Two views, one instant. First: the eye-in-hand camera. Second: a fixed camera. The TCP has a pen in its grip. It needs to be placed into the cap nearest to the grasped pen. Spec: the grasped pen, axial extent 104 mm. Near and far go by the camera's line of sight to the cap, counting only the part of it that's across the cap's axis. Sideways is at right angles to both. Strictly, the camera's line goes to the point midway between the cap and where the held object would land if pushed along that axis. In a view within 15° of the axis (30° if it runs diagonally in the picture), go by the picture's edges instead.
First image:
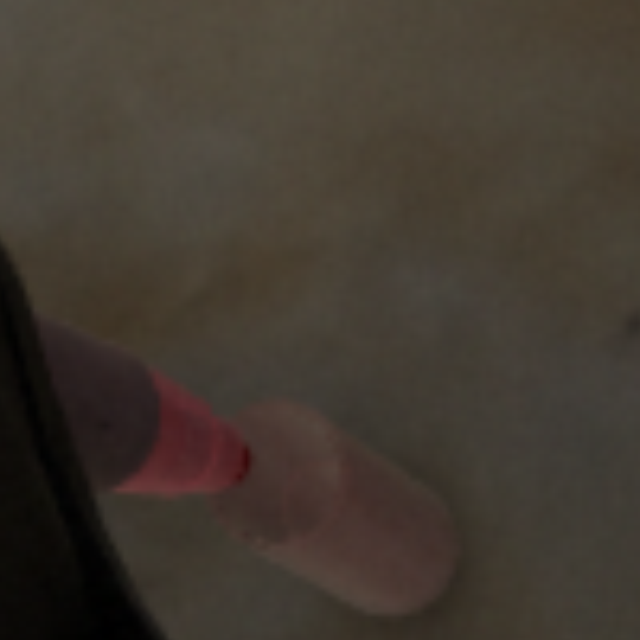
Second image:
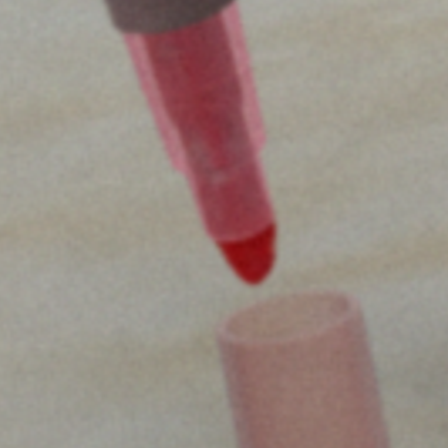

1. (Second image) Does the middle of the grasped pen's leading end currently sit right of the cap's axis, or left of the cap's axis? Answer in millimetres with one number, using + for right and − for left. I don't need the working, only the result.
-2

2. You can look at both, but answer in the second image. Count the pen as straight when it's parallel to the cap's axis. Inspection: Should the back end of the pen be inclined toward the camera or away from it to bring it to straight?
The back end should be inclined 6° away from the camera.
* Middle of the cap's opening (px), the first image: (274, 474)
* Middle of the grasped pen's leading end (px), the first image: (238, 463)
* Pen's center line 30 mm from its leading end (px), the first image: (69, 410)
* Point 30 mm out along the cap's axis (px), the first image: (158, 403)
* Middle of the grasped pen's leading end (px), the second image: (258, 283)
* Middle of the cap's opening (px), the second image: (287, 316)
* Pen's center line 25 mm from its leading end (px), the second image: (180, 19)
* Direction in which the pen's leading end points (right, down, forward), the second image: [0.24, 0.88, 0.41]
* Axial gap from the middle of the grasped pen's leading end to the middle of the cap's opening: 4 mm
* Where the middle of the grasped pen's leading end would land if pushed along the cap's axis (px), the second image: (266, 323)
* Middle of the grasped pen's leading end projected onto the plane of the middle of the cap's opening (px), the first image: (251, 471)

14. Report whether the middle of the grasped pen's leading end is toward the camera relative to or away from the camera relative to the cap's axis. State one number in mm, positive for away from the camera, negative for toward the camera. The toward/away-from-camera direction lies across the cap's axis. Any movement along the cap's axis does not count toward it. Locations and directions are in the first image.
+2

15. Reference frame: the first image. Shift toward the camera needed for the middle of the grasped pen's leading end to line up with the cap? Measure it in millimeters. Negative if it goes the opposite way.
+2
